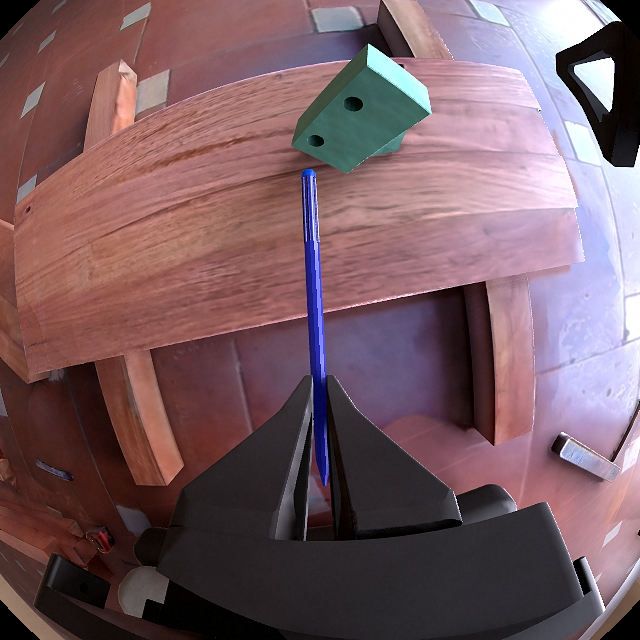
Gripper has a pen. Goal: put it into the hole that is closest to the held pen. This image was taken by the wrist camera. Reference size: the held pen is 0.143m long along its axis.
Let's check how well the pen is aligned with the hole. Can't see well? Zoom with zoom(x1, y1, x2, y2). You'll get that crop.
zoom(230, 110, 380, 260)
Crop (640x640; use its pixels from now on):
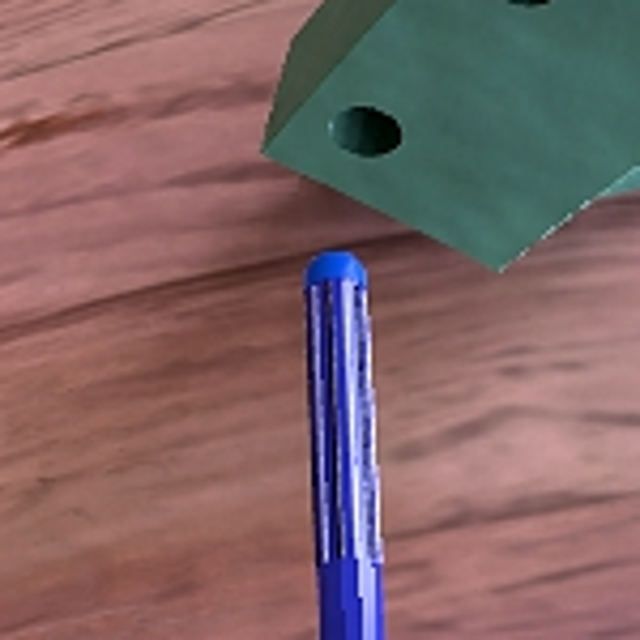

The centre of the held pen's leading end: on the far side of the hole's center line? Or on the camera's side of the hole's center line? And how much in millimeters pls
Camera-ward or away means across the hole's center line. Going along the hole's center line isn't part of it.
Camera's side, 7.5 mm

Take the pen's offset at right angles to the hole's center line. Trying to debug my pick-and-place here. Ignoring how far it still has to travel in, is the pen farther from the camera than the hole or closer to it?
Closer

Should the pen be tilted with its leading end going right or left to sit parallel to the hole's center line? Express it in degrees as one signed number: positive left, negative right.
-11

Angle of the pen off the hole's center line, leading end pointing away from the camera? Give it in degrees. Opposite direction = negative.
-5

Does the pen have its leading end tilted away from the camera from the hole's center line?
No

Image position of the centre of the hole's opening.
(365, 132)

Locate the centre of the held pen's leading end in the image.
(333, 263)

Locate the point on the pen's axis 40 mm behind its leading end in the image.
(349, 596)

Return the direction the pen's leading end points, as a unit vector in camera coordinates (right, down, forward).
[-0.05, -1.00, 0.08]

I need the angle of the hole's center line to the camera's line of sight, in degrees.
44°

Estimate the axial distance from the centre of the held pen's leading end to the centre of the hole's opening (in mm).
29.8 mm

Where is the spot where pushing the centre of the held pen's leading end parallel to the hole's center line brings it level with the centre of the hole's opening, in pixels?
(369, 91)
